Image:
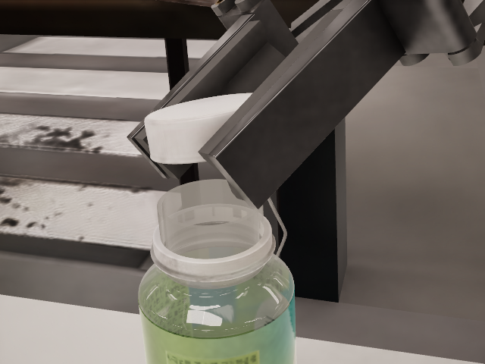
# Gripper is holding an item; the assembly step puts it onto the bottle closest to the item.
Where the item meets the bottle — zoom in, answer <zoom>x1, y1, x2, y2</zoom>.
<zoom>90, 60, 300, 270</zoom>
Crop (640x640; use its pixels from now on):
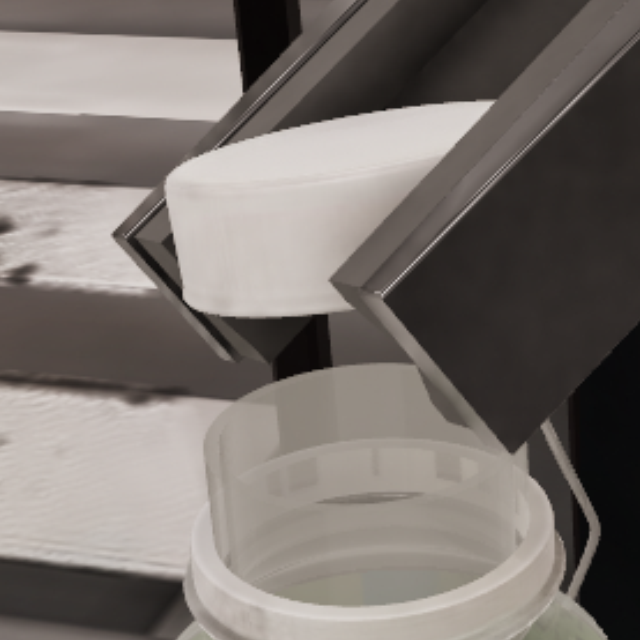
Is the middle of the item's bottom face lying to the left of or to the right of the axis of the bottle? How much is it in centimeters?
0.26 cm right
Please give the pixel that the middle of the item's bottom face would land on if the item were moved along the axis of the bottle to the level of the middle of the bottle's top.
(389, 424)
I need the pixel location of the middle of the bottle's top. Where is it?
(365, 432)
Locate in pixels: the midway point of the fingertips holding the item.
(285, 336)
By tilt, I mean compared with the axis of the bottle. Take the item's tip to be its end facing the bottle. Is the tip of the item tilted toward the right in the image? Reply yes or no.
yes
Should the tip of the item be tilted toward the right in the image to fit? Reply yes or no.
no
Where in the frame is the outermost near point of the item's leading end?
(378, 306)
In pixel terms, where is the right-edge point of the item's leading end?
(570, 226)
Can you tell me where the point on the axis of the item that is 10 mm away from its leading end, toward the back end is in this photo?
(360, 166)
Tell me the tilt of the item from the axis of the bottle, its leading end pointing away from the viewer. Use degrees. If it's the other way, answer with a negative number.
-10.0
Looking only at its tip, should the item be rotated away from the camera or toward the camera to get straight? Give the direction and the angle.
Away from the camera, 10.0°
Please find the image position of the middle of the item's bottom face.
(377, 260)
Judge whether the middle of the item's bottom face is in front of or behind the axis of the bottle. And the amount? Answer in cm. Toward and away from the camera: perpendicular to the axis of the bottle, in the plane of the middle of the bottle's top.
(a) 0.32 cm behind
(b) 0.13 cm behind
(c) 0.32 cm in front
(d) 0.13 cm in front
b
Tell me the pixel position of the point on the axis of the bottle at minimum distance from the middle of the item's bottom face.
(352, 267)
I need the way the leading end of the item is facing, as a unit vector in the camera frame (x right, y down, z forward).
[0.16, 0.95, 0.27]
